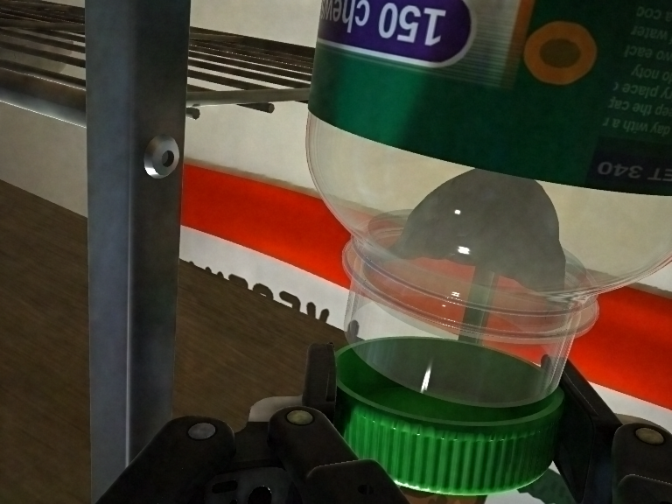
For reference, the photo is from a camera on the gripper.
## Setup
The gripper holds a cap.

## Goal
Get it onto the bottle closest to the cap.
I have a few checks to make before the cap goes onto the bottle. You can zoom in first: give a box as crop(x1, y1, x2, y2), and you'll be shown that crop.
crop(260, 94, 670, 504)
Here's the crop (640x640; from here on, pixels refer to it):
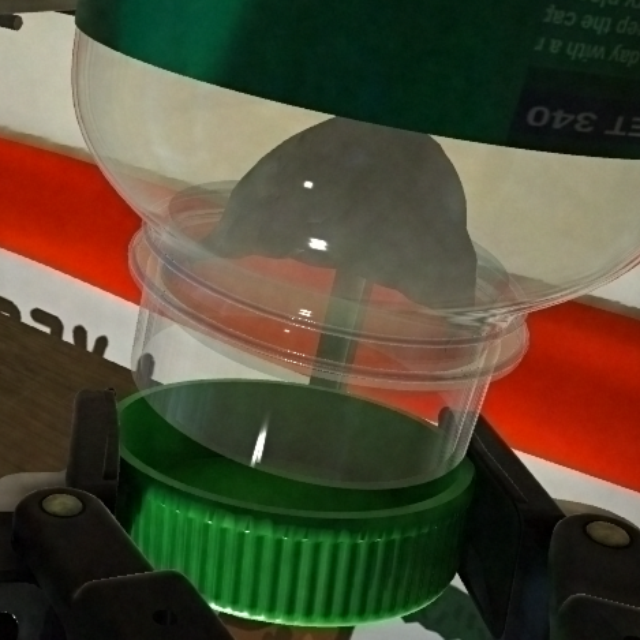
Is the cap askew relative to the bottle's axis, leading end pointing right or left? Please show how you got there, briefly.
Leading end at (283, 435)
10 mm back along its center line: (278, 492)
If it were straight, that would be at (270, 486)
The difference has a component of 8.3 px right
At about 6.17 px/mm, that's 8.3 / 6.17 = 1.3 mm
Its tail end leans asin(1.3 / 10) = 7° that way, so its leading end points left
Final answer: Left
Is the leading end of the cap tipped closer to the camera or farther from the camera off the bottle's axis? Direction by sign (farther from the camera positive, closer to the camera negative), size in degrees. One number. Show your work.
Leading end at (283, 435)
10 mm back along its center line: (278, 492)
If it were straight, that would be at (270, 486)
The difference has a component of 5.5 px closer to the camera
At about 3.38 px/mm, that's 5.5 / 3.38 = 1.6 mm
Its tail end leans asin(1.6 / 10) = 9° that way, so its leading end points farther from the camera
Final answer: +9
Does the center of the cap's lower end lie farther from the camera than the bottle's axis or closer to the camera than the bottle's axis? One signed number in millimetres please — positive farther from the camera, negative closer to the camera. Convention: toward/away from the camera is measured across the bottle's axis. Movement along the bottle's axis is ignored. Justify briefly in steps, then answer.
Leading end at (283, 435), bottle at (295, 387)
Gap along the axis ≈ 13.9 mm
Pushed straight on, it lands at (301, 360)
Its miss has a component of 27.6 px farther from the camera
Scale that way ≈ 2.92 px/mm
Offset = 27.6 / 2.92 = 9.5 mm
Final answer: +9.5
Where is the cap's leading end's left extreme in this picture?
(108, 409)
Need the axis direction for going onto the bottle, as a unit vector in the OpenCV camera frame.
[0.14, -0.92, -0.36]
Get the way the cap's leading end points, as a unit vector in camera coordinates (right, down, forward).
[0.06, -0.98, -0.18]
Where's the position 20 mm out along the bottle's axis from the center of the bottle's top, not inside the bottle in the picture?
(268, 498)
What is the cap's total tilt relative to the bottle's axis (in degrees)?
12
